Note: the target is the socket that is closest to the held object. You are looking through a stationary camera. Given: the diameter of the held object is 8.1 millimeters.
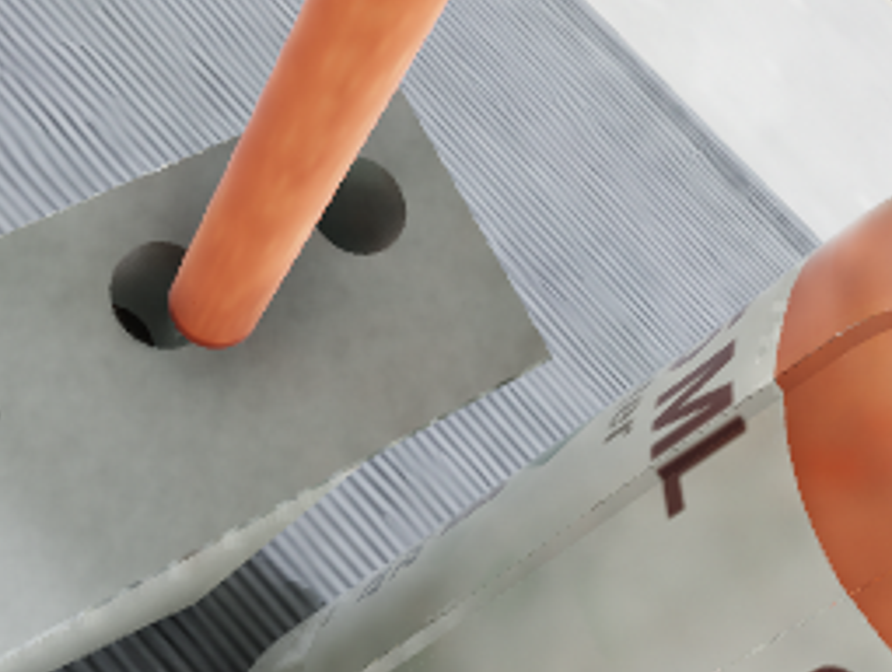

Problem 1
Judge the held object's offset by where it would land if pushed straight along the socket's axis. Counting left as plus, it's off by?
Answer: -4.2 mm
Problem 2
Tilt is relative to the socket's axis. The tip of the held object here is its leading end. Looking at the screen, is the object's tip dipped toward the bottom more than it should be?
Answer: Yes
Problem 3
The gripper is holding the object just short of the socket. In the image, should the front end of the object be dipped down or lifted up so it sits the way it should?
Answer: up
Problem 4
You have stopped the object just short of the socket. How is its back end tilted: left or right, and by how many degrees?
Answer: Left, 5°
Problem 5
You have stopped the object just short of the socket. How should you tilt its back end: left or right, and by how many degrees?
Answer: Right, 5°
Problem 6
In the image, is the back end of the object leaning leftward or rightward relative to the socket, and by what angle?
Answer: Leftward, 5°
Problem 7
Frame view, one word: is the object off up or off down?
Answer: down
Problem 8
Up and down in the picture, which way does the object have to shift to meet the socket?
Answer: Up
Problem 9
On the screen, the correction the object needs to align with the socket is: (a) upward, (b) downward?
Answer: (a) upward
